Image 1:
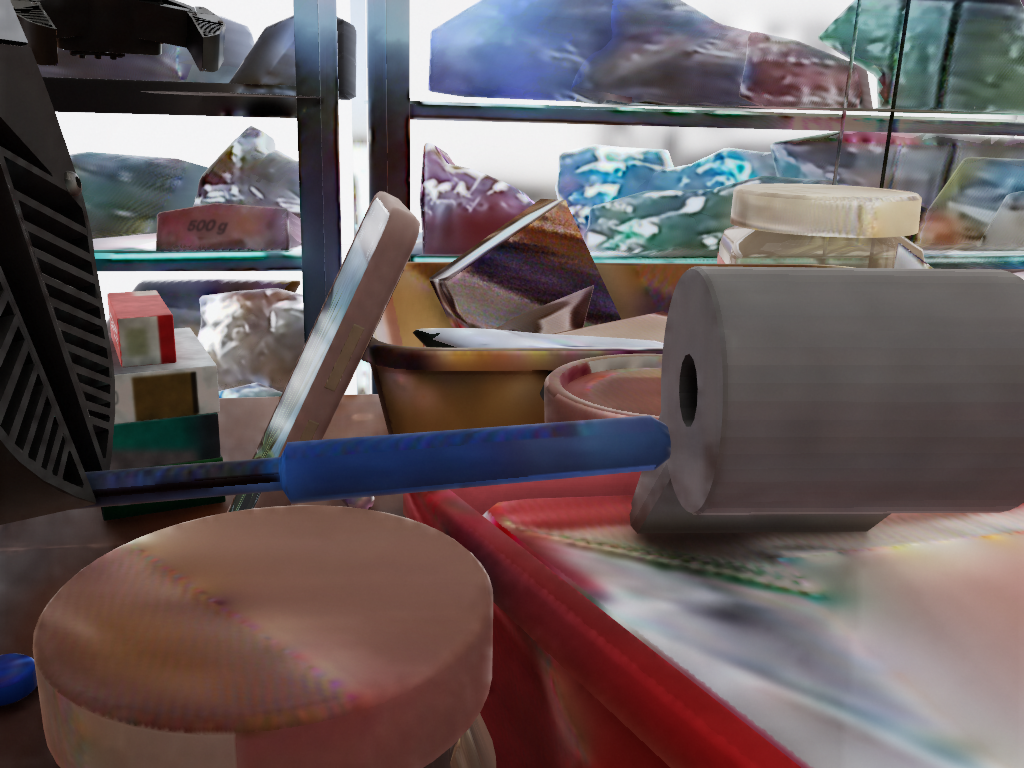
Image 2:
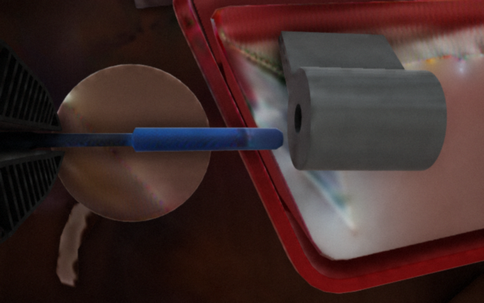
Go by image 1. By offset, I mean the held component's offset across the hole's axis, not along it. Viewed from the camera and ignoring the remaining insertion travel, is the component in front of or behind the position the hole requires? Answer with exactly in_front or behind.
in_front
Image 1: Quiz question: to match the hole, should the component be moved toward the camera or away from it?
Away from it
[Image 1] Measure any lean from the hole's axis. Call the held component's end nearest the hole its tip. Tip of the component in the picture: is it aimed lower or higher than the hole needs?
higher
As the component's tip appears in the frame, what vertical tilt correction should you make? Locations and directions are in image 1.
Tip tilted down
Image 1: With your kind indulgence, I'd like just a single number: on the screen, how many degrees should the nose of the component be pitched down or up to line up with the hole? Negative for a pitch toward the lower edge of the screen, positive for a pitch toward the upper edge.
-4.6°
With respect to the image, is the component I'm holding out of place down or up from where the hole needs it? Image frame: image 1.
down
